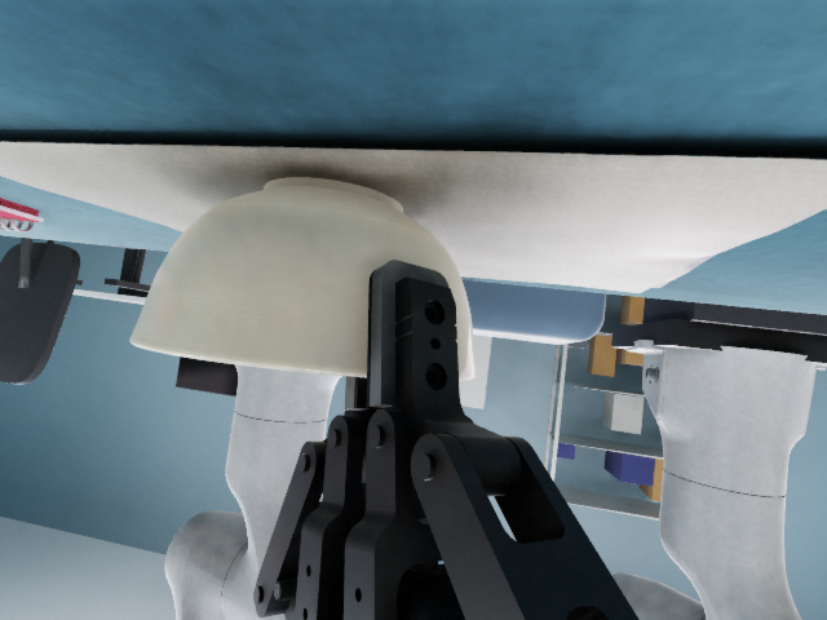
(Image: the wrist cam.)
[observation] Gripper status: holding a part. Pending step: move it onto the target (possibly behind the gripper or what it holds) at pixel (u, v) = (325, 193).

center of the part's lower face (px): (335, 201)
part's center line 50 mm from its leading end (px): (318, 335)
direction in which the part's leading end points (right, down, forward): [0.11, -0.99, 0.06]
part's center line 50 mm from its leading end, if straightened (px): (316, 335)
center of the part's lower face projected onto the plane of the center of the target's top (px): (335, 198)
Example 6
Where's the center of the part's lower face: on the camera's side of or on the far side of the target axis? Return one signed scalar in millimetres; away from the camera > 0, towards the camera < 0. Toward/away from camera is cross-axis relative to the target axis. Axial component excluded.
4.7
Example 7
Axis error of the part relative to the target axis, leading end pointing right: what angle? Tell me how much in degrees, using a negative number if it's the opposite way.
-1
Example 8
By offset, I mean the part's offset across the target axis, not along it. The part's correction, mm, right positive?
-4.0 mm
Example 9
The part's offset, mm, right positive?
4.0 mm
